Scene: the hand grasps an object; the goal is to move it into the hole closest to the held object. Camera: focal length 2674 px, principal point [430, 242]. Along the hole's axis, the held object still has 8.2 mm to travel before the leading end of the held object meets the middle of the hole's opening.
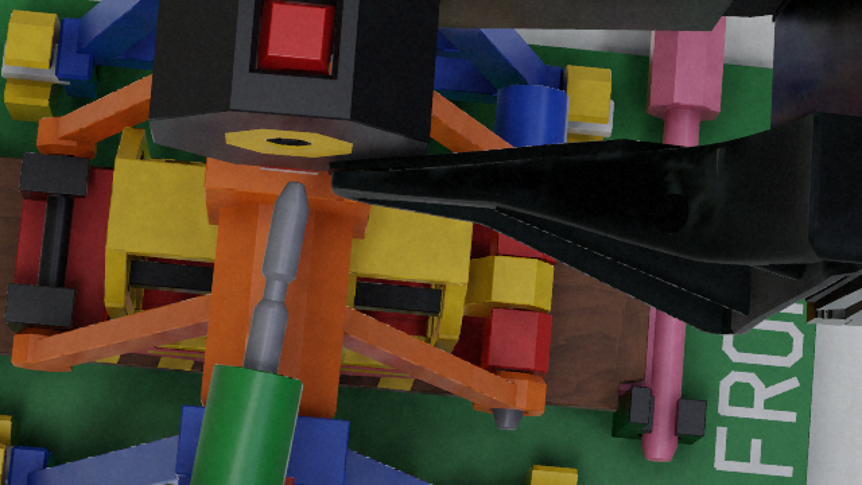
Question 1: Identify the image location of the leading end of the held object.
[296, 182]
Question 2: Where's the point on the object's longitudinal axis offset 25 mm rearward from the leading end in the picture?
[268, 325]
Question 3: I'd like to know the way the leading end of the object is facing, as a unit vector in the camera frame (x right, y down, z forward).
[0.18, -0.97, 0.14]
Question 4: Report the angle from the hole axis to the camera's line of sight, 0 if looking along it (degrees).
79
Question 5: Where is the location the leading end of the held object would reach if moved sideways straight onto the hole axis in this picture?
[285, 189]
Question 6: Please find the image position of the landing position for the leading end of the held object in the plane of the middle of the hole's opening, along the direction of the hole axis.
[299, 135]
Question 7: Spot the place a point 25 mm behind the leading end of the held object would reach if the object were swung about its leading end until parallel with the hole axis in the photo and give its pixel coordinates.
[285, 327]
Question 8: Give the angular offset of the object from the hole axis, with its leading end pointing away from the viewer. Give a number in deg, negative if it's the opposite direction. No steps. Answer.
-1
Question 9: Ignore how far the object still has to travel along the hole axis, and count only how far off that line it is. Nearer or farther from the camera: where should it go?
farther
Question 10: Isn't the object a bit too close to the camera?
Yes
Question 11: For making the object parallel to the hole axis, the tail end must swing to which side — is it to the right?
Yes
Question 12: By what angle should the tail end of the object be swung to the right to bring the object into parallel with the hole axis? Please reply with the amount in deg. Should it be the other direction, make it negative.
+7
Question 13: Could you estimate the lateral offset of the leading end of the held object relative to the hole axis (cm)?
0.73
